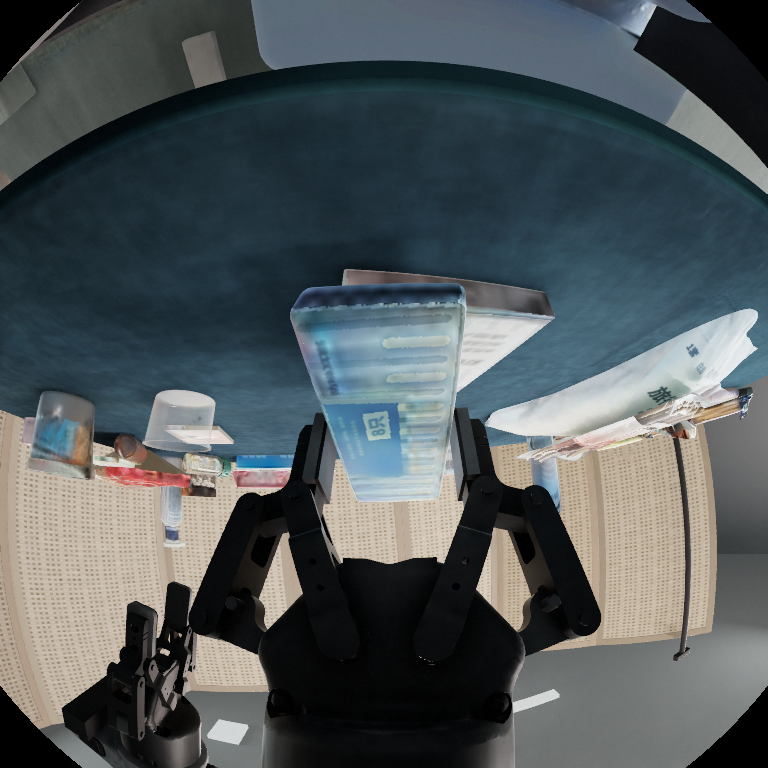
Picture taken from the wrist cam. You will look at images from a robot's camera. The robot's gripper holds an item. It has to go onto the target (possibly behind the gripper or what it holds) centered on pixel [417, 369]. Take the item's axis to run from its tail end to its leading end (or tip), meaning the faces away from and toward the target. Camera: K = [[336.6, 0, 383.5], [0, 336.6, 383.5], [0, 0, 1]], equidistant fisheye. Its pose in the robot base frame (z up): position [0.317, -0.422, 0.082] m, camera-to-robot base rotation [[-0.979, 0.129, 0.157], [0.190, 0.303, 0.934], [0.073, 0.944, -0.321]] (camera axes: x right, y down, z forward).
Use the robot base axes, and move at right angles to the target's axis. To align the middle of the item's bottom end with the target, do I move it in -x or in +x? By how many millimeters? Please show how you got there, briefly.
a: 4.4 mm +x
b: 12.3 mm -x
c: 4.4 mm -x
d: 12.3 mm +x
Move right ≈ 14.7 mm, along [-1.00, 0.10, 0.00]
Move away from the camera ≈ 23.6 mm, along [0.10, 1.00, 0.00]
x: 14.7 × -1.0 + 23.6 × 0.1 = -12.3 mm
Final answer: b
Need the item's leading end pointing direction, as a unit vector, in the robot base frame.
[0.01, 0.40, -0.92]
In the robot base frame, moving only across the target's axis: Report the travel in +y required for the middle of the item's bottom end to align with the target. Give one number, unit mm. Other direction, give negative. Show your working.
Move right ≈ 14.7 mm, along [-1.00, 0.10, 0.00]
Move away from the camera ≈ 23.6 mm, along [0.10, 1.00, 0.00]
y: 14.7 × 0.1 + 23.6 × 1.0 = 25.1 mm
Final answer: 25.1
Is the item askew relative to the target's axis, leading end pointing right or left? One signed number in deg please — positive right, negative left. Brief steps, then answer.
Leading end at (393, 417)
10 mm back along its center line: (393, 434)
If it were straight, that would be at (395, 437)
The difference has a component of 0.7 px left
At about 2.15 px/mm, that's 0.7 / 2.15 = 0.3 mm
Its tail end leans asin(0.3 / 10) = 2° that way, so its leading end points right
Final answer: 2
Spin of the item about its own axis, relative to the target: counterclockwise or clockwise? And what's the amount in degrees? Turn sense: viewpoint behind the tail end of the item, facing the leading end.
counterclockwise, 15°
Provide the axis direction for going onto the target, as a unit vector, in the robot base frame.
[0.00, 0.00, -1.00]
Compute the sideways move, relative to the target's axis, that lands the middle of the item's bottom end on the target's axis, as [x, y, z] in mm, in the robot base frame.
[-12.3, 24.9, 0.0]
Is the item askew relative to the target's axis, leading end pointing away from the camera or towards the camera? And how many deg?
away, 24°
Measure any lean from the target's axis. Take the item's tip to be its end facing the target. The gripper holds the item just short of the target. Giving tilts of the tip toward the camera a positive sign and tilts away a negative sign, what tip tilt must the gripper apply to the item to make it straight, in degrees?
+24°
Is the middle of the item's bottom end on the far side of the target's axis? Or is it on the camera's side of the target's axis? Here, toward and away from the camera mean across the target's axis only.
camera's side
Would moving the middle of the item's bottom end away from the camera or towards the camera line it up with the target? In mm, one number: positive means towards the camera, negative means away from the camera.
-23.6
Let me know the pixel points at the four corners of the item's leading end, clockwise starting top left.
(300, 286), (465, 276), (440, 481), (358, 484)
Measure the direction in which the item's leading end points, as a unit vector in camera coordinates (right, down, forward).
[0.00, -0.74, 0.67]
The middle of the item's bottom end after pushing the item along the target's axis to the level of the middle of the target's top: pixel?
(388, 356)
